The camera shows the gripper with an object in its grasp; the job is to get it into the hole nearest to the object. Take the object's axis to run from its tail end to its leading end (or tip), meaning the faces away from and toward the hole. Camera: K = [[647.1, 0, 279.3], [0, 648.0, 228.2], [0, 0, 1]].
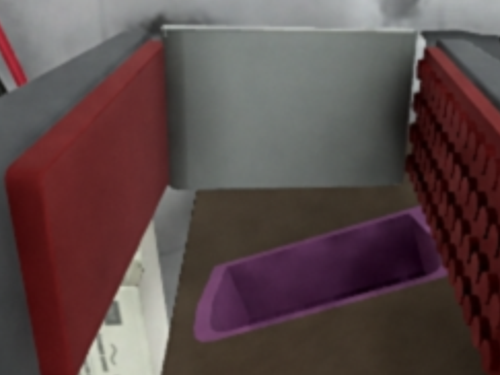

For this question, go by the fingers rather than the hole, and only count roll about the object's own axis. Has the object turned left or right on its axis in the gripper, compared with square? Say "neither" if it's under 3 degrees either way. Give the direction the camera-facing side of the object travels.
right
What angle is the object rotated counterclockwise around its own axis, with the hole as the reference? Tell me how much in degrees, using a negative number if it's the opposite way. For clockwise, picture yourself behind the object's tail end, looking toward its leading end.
8
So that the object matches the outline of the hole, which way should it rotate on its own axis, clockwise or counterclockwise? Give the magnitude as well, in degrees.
8 degrees clockwise
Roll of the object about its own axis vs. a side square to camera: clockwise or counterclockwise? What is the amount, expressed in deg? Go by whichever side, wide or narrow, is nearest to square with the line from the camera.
8 degrees counterclockwise
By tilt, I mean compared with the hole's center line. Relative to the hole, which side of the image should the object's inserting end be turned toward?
Right
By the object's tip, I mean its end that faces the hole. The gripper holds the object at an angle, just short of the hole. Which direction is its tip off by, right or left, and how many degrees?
Left, 21 degrees
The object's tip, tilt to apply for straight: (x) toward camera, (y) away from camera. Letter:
y
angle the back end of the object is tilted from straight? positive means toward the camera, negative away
-7°
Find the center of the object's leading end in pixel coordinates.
(283, 173)
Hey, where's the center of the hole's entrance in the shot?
(319, 270)
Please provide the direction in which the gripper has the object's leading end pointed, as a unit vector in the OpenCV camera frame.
[-0.02, 0.93, 0.36]
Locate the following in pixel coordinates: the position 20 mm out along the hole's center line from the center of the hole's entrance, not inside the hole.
(287, 182)
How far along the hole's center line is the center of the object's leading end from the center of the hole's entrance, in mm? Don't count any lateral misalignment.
22 mm
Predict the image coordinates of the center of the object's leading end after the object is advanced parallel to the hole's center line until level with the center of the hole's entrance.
(319, 271)
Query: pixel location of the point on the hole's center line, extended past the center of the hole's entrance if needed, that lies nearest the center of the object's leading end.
(284, 172)
